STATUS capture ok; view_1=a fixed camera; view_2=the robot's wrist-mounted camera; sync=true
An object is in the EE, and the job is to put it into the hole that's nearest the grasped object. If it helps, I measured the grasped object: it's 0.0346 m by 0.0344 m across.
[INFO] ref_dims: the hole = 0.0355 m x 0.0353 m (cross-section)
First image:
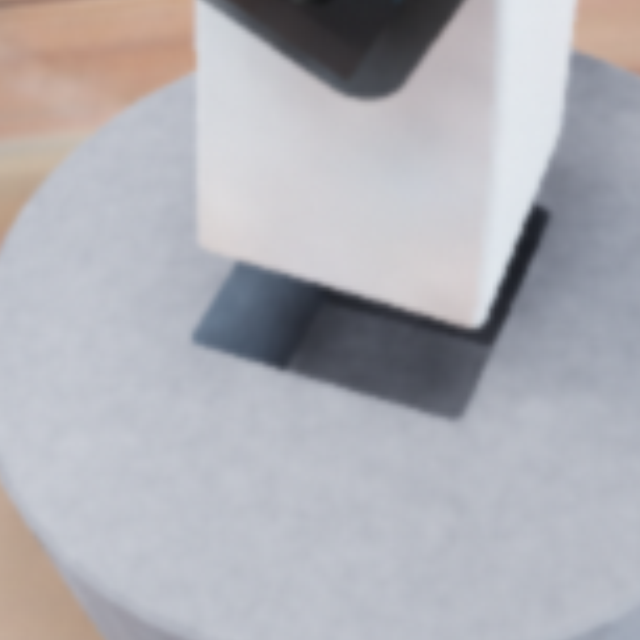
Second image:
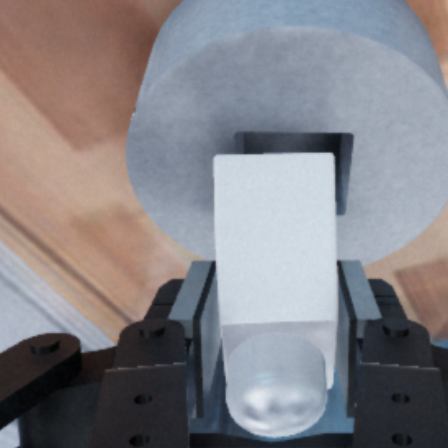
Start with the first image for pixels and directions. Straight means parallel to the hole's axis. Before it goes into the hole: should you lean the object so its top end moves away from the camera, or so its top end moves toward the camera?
away
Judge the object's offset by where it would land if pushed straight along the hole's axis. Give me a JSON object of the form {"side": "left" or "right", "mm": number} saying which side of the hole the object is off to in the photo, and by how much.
{"side": "right", "mm": 2.0}
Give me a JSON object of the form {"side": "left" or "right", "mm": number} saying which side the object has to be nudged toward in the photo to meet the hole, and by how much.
{"side": "left", "mm": 2.0}
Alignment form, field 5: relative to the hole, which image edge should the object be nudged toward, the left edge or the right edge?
Left edge
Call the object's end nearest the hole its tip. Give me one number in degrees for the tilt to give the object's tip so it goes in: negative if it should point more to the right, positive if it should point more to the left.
-5°
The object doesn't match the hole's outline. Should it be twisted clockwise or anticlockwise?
clockwise
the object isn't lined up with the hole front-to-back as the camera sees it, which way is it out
back, away from the camera
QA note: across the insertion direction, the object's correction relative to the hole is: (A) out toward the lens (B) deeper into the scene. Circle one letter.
A
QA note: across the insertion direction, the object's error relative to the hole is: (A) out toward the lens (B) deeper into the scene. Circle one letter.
B
